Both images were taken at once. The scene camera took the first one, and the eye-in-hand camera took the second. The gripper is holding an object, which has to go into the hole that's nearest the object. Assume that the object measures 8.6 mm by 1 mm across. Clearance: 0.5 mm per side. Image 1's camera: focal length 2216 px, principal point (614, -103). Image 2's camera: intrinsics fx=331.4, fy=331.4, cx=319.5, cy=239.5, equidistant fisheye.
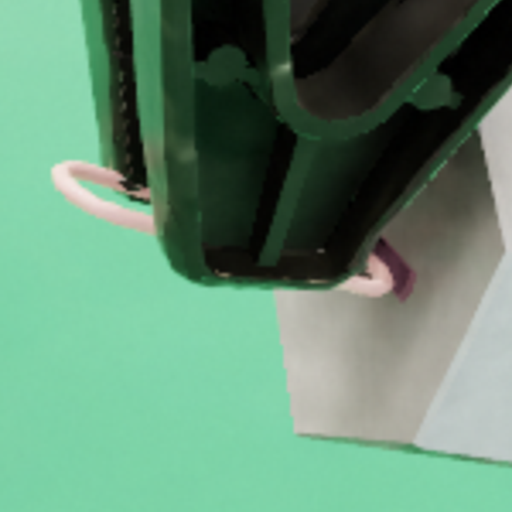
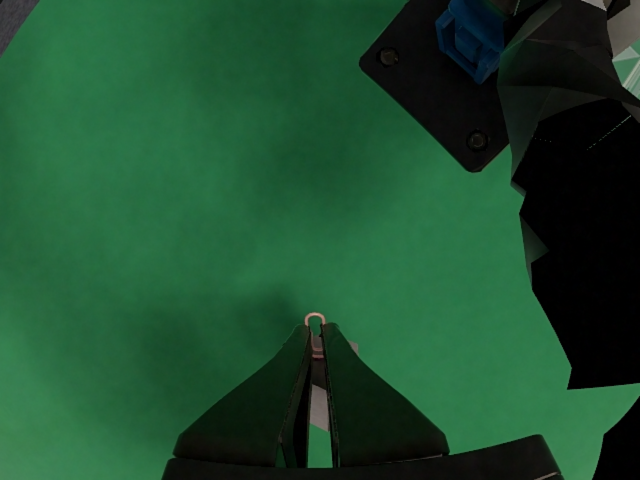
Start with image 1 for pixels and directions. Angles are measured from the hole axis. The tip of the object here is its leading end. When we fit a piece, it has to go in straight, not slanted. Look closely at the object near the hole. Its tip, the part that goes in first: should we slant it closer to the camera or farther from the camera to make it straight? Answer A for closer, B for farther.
A

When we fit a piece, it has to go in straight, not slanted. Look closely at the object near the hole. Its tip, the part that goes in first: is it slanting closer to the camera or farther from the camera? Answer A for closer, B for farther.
B

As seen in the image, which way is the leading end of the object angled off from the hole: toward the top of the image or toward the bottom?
bottom

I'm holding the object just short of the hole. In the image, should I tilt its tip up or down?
Up

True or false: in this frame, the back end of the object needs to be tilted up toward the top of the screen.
False

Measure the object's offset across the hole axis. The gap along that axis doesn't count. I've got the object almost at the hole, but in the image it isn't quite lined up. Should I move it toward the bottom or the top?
top

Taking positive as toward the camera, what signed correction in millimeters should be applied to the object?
-2.2 mm

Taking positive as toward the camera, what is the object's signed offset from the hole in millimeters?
+2.2 mm

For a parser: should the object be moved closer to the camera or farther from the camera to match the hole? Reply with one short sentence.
It should be moved farther from the camera.
